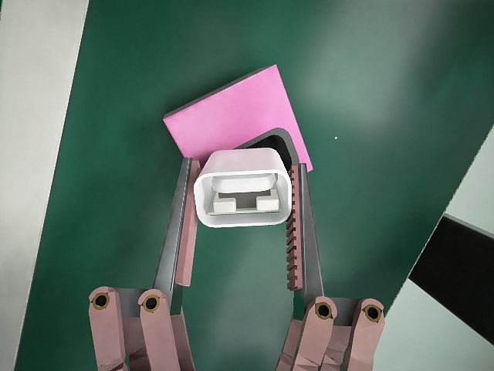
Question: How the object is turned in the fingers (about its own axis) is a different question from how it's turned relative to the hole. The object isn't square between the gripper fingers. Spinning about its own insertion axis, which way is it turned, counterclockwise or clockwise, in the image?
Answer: counterclockwise
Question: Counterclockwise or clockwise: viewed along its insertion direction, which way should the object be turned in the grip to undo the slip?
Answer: It should be turned clockwise in the grip.
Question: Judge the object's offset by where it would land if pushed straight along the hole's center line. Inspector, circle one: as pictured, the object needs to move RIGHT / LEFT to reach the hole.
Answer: Right
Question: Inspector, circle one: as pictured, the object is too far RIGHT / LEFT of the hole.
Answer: Left
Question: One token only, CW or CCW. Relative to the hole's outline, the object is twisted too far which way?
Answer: CW
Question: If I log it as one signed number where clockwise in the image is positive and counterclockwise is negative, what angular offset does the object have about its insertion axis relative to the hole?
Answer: 21°
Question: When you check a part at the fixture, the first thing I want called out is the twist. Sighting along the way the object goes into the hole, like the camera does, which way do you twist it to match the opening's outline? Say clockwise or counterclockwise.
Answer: counterclockwise
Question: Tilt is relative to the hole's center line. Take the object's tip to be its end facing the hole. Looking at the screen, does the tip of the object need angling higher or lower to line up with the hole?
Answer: Lower
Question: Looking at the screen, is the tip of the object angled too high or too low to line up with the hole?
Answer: Too high
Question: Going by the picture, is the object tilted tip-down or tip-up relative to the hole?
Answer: tip-up
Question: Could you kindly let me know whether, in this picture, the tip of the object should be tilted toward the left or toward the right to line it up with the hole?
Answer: The tip should be tilted toward the left.
